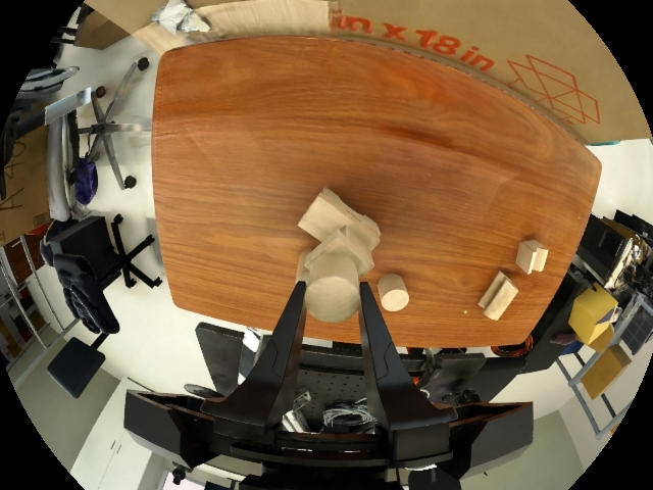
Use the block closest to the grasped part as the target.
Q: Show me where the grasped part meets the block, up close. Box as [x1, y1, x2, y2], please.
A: [260, 190, 400, 330]
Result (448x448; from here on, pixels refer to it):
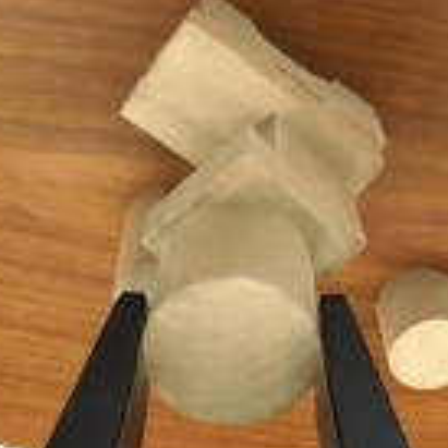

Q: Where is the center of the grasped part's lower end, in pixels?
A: [236, 268]

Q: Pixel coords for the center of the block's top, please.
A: [244, 249]

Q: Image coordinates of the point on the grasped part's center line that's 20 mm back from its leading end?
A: [233, 323]

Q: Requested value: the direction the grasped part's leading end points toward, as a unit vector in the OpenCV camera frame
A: [0.05, -0.36, 0.93]

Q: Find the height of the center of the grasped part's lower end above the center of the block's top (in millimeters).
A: 2.4

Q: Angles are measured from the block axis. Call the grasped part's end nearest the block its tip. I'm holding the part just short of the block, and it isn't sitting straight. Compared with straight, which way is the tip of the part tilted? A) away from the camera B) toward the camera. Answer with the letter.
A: A

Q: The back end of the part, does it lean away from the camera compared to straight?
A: No

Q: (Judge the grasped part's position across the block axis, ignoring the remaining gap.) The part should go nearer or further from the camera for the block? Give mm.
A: Nearer, 2.9 mm.

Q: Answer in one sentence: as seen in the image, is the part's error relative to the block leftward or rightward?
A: Its error is leftward.

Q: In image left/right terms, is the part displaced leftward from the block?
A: Yes
